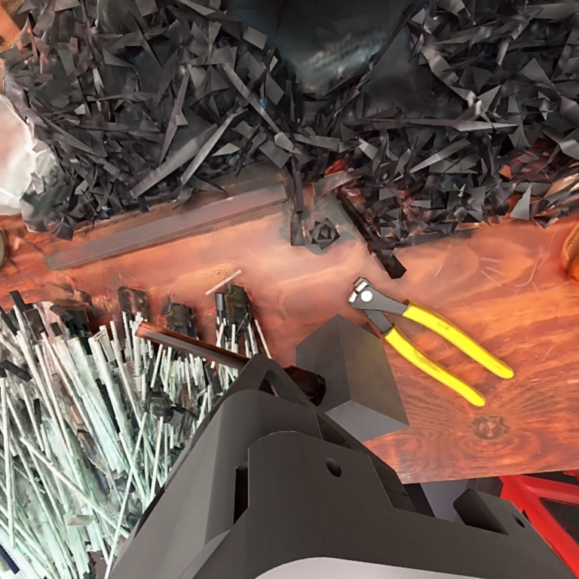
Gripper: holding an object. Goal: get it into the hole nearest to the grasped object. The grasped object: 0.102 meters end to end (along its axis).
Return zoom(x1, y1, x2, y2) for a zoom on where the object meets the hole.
zoom(240, 330, 360, 450)
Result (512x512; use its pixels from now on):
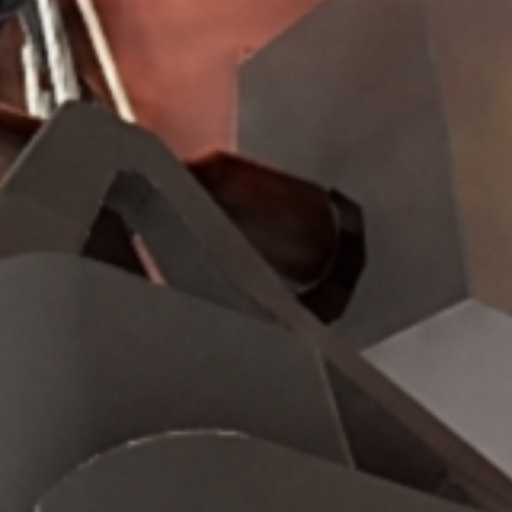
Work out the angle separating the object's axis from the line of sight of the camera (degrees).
56
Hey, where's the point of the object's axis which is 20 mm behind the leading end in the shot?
(198, 203)
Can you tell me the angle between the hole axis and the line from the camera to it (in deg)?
53
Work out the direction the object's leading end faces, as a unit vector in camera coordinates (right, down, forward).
[0.84, 0.42, 0.35]
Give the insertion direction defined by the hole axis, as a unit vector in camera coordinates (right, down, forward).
[0.80, 0.48, 0.37]
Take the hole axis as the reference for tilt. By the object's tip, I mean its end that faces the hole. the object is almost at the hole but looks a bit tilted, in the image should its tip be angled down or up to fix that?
its tip should be angled down.
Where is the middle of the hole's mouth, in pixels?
(319, 259)
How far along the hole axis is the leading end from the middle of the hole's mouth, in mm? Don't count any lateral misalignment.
1.4 mm
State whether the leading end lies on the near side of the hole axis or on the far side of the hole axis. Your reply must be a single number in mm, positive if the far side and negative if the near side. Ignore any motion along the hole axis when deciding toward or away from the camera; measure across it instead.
+0.5
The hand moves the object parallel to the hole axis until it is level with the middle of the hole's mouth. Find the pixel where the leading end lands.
(321, 246)
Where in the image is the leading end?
(314, 243)
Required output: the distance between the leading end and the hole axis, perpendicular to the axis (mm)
1.9
